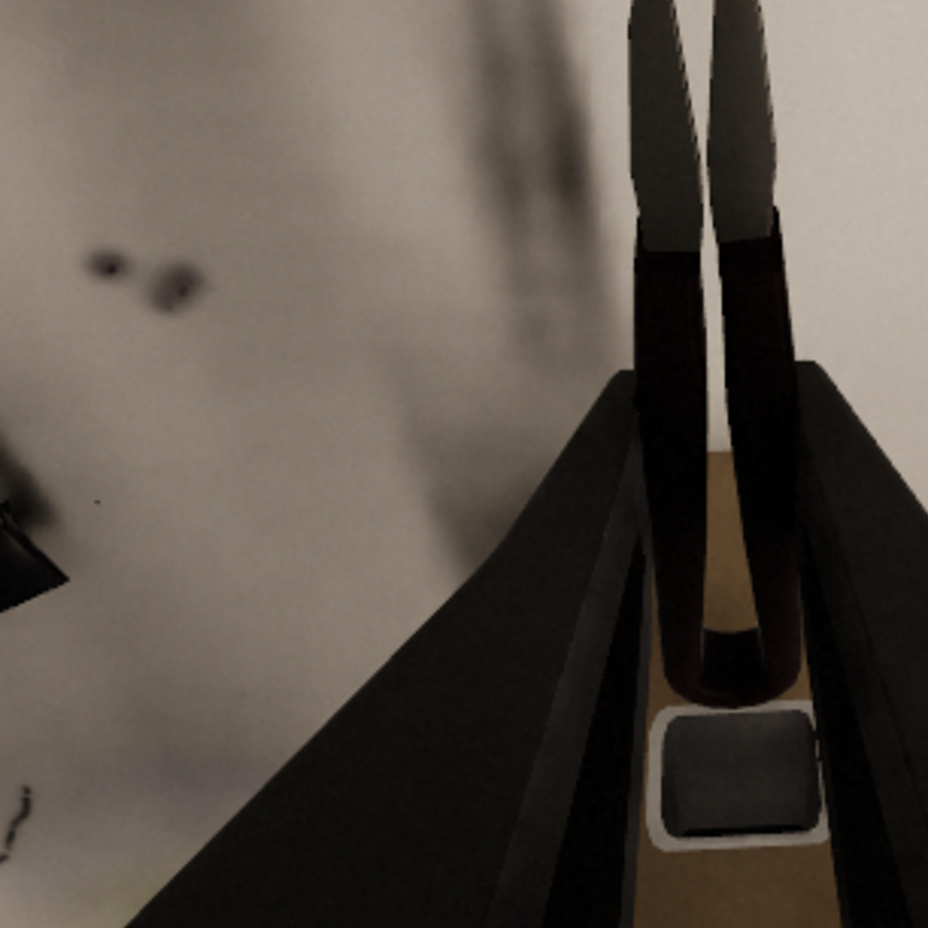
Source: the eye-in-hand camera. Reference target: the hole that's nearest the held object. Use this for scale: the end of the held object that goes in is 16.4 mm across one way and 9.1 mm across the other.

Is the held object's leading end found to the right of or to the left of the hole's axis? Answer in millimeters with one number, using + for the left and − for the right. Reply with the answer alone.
0.2
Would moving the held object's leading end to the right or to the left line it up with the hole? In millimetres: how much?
0.2 mm right
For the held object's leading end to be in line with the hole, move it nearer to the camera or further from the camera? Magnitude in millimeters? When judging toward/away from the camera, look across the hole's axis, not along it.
1.9 mm further
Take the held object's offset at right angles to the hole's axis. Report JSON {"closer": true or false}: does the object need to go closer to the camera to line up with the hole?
{"closer": false}
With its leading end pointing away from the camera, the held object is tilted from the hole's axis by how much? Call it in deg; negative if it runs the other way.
1
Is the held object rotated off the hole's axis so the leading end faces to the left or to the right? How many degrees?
0°
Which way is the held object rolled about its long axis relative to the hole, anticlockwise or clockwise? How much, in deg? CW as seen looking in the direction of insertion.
0°
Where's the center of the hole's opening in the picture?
(740, 771)
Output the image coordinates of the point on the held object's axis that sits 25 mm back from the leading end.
(727, 561)
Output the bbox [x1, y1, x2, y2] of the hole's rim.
[659, 709, 824, 839]
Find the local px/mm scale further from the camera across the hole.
8.4
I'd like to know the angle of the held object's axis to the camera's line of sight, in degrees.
26
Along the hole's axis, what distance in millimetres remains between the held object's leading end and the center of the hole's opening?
27.7 mm
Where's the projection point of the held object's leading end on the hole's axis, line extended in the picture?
(735, 662)
